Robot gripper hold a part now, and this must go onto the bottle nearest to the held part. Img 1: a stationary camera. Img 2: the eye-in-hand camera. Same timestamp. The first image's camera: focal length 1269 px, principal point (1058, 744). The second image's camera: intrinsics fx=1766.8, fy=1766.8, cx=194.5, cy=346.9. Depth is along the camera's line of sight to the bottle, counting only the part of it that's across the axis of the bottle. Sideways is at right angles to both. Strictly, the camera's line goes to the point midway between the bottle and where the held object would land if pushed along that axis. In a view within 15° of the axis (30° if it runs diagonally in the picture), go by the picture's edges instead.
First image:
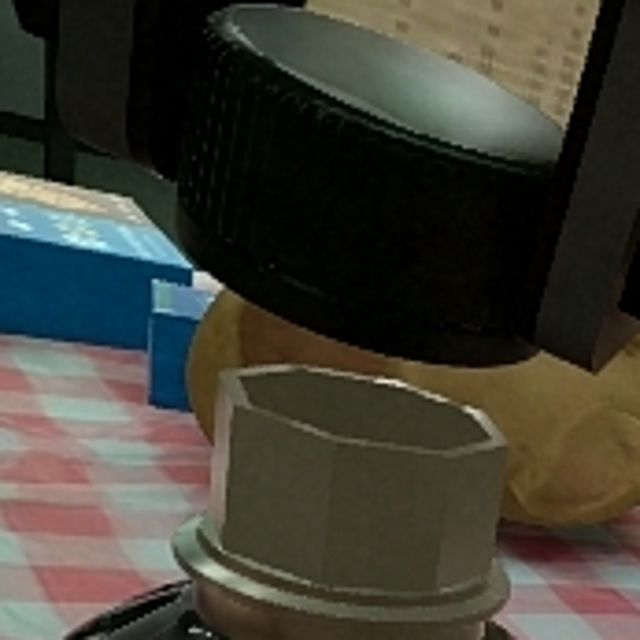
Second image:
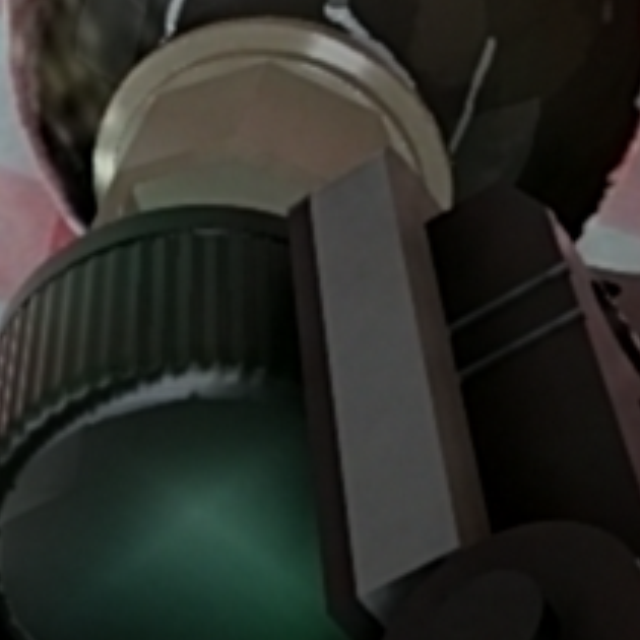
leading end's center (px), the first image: (374, 282)
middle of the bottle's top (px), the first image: (369, 408)
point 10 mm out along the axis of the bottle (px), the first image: (381, 300)
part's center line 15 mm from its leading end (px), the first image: (408, 114)
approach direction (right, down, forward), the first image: [-0.31, 0.87, 0.37]
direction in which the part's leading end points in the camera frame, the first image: [-0.45, 0.76, 0.48]
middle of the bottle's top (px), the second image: (233, 289)
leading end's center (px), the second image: (205, 389)
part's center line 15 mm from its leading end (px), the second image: (205, 537)
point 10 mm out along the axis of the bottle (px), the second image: (205, 362)
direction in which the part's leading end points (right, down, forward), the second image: [0.01, -0.58, 0.82]
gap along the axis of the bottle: 11.6 mm
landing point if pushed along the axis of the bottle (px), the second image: (237, 302)
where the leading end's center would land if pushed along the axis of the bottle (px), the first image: (360, 408)
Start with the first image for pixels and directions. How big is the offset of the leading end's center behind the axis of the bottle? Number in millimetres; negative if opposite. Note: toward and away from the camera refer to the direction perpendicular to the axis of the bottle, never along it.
-0.9
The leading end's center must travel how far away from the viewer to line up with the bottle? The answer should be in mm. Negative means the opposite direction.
+0.9
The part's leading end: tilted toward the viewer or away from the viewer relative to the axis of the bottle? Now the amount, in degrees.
away, 11°
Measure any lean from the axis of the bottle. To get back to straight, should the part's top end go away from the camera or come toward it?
Away
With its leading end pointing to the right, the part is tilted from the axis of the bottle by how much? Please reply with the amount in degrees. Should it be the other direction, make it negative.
-4
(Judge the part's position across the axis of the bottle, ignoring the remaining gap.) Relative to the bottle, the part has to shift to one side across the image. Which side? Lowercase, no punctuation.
right
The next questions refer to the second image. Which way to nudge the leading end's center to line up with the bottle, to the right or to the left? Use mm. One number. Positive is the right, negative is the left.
-0.6
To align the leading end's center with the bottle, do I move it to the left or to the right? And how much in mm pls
left, 0.6 mm
